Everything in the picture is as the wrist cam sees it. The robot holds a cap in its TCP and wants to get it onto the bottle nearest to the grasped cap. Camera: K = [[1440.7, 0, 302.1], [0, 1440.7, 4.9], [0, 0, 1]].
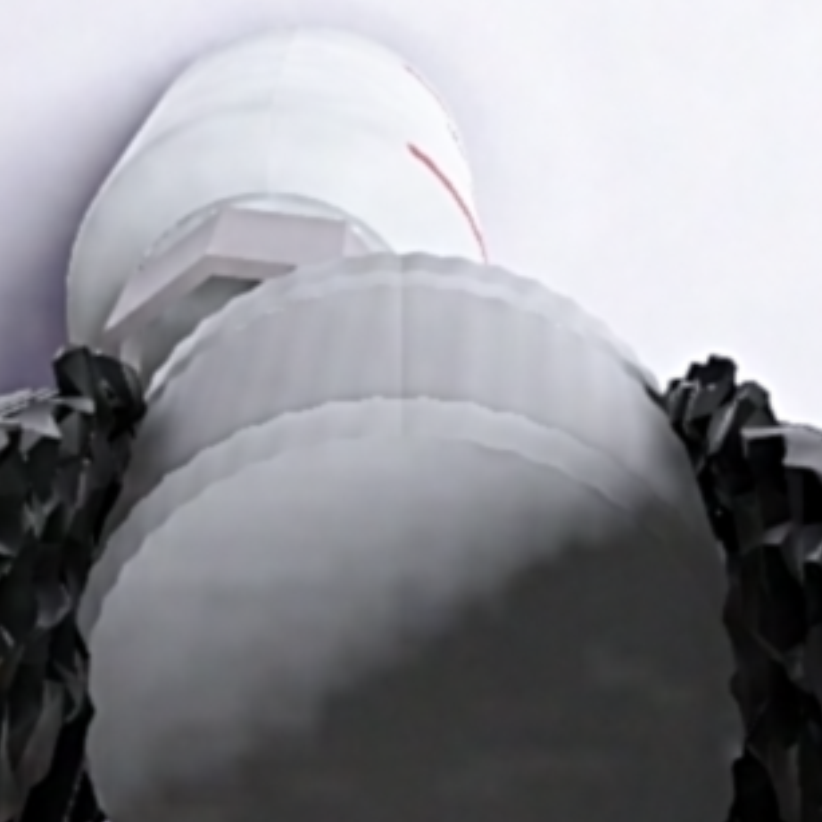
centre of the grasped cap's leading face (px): (405, 514)
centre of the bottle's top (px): (257, 416)
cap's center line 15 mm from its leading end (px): (406, 724)
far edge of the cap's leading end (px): (377, 757)
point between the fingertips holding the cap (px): (404, 512)
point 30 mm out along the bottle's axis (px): (204, 684)
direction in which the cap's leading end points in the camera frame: [0.07, -0.24, 0.97]
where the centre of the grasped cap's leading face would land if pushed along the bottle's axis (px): (400, 328)
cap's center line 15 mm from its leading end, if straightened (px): (409, 698)

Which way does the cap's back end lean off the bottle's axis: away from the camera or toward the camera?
away

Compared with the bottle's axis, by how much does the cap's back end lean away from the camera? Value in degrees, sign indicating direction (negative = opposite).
5

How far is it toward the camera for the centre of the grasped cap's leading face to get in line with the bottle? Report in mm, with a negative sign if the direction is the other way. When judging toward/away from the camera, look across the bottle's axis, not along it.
-7.6

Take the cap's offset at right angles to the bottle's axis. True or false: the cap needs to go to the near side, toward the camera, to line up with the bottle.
False

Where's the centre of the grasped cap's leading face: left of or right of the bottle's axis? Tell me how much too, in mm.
right, 9.3 mm

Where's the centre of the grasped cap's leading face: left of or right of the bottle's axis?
right
